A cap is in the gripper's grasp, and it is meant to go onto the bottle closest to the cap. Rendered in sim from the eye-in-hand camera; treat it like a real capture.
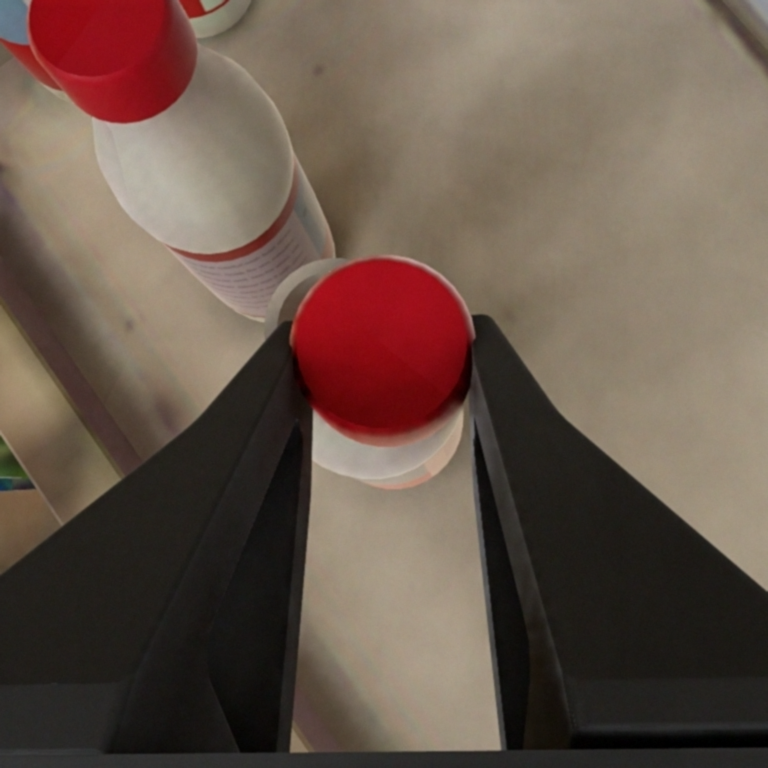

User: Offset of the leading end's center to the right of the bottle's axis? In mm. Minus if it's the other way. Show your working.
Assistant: Leading end at (387, 361), bottle at (333, 326)
Gap along the axis ≈ 3.2 mm
Pushed straight on, it lands at (389, 364)
Its miss has a component of 55.8 px right
Scale that way ≈ 6.65 px/mm
Offset = 55.8 / 6.65 = 8.4 mm
Answer: 8.4
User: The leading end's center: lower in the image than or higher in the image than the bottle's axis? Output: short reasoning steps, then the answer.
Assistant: Leading end at (387, 361), bottle at (333, 326)
Gap along the axis ≈ 3.2 mm
Pushed straight on, it lands at (389, 364)
Its miss has a component of 39.4 px toward the bottom of the picture
Scale that way ≈ 6.57 px/mm
Offset = 39.4 / 6.57 = 6.0 mm
Answer: lower
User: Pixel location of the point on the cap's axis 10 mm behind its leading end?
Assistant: (383, 349)
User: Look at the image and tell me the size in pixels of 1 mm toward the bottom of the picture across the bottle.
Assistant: 6.5
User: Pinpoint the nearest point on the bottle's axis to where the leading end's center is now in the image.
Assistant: (330, 321)
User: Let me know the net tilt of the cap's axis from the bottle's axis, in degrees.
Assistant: 1 degree
